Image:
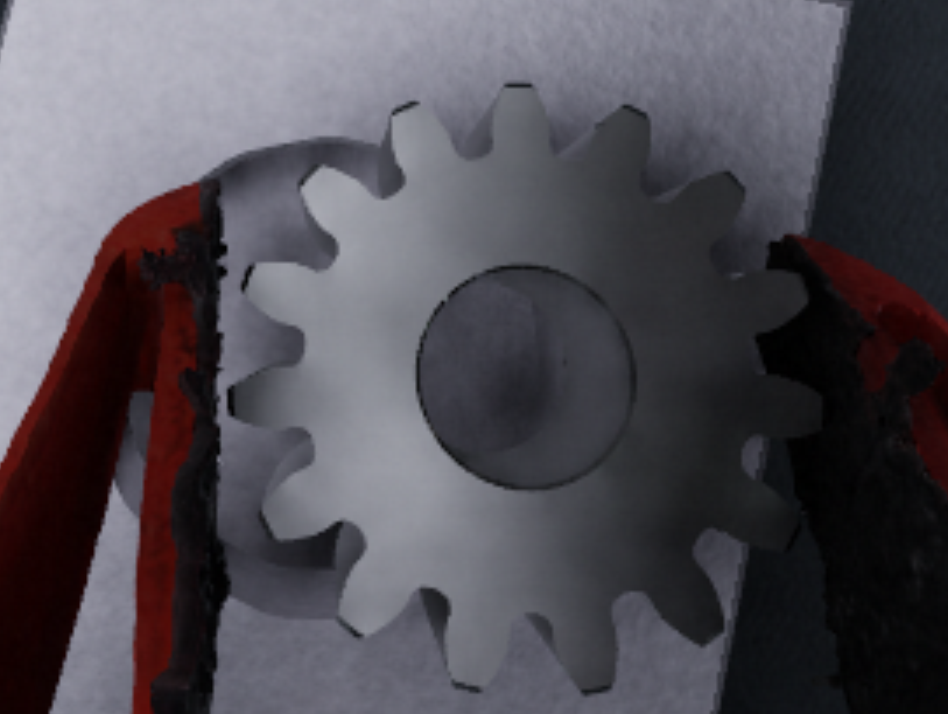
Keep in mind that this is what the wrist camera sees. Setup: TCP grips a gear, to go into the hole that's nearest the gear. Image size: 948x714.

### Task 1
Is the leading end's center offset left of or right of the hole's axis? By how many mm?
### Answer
13.8 mm right
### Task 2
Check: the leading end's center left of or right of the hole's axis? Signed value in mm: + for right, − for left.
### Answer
13.8
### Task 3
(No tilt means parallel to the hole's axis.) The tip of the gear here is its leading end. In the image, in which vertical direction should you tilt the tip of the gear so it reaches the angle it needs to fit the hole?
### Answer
Up
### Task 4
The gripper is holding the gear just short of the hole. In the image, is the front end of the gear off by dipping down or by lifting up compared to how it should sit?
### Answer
down
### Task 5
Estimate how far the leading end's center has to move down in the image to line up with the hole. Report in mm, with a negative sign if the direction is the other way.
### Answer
1.6
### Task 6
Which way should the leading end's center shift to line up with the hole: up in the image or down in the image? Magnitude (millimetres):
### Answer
1.6 mm down
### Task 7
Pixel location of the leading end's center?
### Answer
(481, 366)
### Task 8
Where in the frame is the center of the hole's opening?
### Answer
(328, 375)
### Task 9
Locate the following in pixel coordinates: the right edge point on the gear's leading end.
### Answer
(717, 367)
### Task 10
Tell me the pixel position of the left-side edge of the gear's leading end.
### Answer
(247, 365)
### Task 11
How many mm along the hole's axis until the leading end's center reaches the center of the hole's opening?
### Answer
Unclear from nearly end-on: probably 4 to 17 mm. A look from the side would settle it.
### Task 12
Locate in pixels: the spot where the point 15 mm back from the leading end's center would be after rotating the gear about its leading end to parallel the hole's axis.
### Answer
(506, 394)
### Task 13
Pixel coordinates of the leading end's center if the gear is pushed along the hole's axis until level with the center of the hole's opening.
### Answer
(474, 358)
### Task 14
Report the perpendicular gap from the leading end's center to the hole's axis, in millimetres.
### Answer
13.9
